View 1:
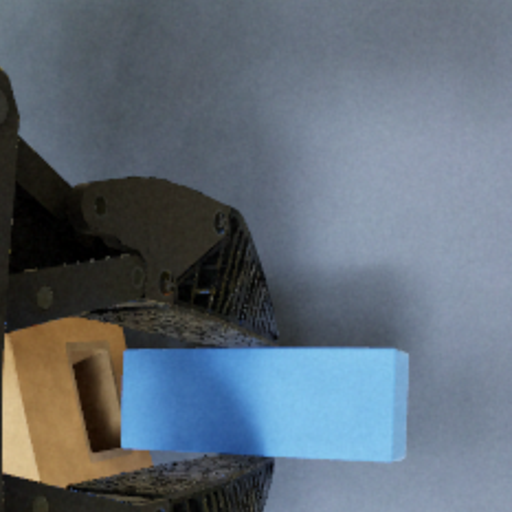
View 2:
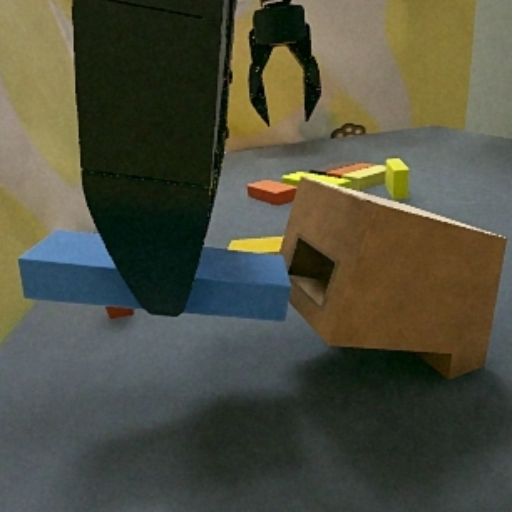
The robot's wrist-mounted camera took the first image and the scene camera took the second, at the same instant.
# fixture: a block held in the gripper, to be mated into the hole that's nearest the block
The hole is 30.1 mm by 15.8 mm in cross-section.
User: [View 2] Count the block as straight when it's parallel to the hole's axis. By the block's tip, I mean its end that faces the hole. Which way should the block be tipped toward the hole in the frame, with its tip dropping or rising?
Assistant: dropping

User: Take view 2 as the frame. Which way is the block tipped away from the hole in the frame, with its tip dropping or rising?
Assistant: rising

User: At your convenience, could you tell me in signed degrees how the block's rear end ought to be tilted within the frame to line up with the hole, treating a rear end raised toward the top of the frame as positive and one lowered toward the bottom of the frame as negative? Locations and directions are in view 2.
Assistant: +2°

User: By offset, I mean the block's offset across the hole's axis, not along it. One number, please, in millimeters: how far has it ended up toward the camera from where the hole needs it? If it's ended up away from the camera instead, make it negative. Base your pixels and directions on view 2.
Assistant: -4.9 mm

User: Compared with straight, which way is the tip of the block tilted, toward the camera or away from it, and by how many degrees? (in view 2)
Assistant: Toward the camera, 17°

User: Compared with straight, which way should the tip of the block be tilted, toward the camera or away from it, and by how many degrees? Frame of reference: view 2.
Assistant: Away from the camera, 17°

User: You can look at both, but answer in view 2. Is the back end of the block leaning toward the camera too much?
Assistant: No

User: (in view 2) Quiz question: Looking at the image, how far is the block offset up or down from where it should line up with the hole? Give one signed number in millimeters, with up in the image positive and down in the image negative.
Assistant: -7.6 mm

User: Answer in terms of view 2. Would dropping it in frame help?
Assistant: No
